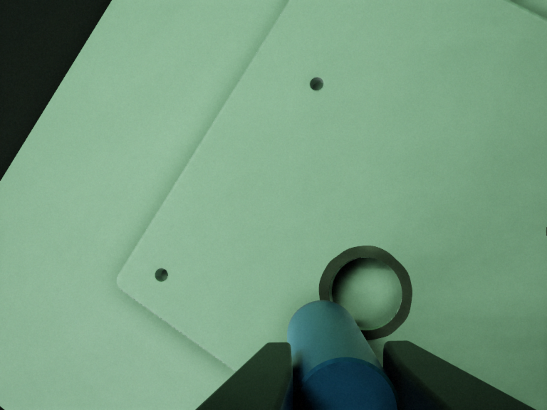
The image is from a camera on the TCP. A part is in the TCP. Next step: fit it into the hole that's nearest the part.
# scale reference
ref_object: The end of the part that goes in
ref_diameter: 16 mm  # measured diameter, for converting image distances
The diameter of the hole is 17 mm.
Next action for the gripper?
Tilt the part's rear end 10° left and 7° toward the top of the picture, pivoting on its leading end. Shift the part 9.5 mm right and 9.1 mm toward the top of the picture. Then push it straight in.
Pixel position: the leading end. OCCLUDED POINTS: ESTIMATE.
[322, 334]
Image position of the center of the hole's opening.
[364, 293]
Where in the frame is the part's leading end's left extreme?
[286, 335]
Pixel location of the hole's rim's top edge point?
[364, 256]
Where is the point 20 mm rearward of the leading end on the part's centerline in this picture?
[329, 358]
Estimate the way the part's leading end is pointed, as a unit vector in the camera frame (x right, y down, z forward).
[0.01, -0.01, 1.00]
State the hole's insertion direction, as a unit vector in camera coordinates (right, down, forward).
[0.19, 0.10, 0.98]
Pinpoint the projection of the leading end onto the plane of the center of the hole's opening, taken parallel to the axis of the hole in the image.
[324, 332]
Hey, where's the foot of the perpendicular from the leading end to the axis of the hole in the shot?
[363, 294]
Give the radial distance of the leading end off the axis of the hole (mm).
13.2 mm
